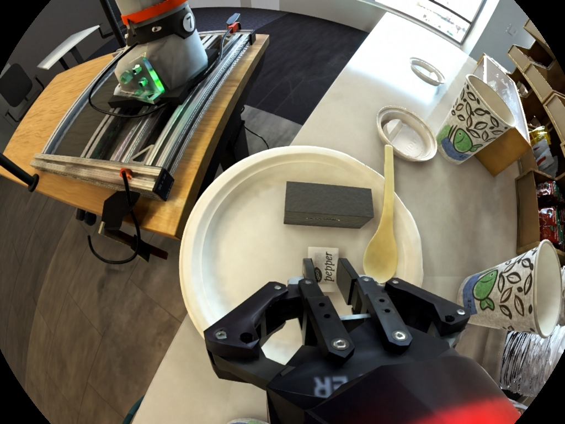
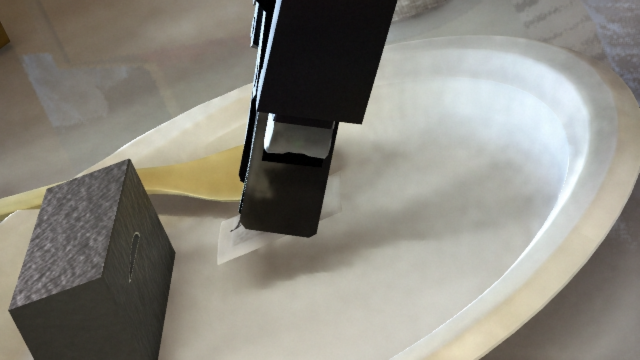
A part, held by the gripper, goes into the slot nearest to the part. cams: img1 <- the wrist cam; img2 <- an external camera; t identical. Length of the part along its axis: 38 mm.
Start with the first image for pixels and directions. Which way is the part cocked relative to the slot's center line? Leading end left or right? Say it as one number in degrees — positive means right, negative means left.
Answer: -1
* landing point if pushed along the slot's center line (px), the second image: (142, 269)
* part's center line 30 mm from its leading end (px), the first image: (323, 282)
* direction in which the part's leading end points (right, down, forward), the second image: [-0.90, 0.39, 0.19]

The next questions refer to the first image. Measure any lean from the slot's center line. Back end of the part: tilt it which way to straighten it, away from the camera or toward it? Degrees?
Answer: Away from the camera, 4°
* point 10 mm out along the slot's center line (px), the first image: (323, 230)
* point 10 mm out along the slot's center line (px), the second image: (165, 242)
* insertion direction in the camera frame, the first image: [0.07, -0.93, 0.35]
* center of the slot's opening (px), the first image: (323, 218)
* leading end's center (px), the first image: (323, 247)

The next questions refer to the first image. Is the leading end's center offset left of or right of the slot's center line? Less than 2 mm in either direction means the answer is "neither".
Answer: neither
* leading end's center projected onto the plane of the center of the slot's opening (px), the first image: (323, 221)
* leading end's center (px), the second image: (219, 241)
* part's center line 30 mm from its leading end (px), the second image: (315, 199)

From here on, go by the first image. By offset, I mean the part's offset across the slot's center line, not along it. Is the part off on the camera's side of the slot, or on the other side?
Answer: the other side

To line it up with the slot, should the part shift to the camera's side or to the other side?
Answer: the camera's side
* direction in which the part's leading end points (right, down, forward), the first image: [0.06, -0.90, 0.42]
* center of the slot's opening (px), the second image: (132, 253)
